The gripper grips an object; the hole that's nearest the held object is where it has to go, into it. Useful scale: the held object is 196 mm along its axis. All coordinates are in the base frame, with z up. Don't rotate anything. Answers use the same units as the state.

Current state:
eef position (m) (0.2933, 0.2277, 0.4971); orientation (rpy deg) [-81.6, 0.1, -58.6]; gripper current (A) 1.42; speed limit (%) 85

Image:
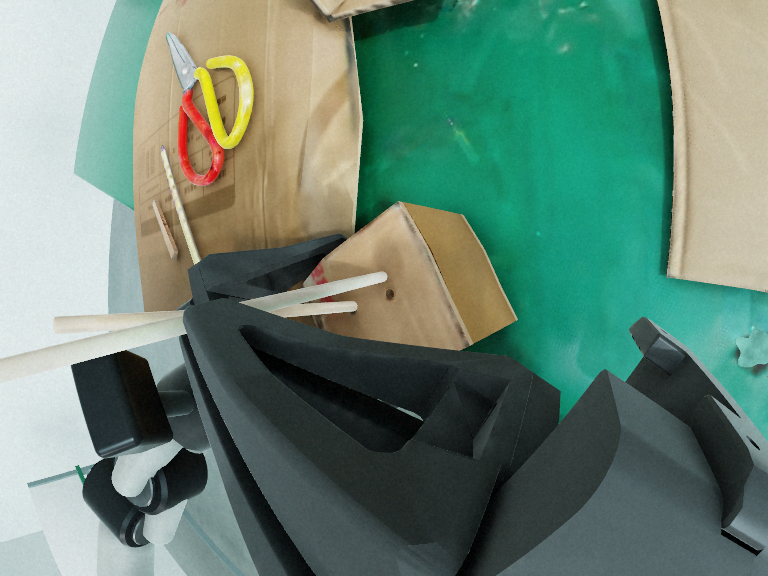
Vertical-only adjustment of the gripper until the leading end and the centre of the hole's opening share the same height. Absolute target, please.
(0.2933, 0.2277, 0.4965)

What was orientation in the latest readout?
[-81.6, 0.1, -58.6]
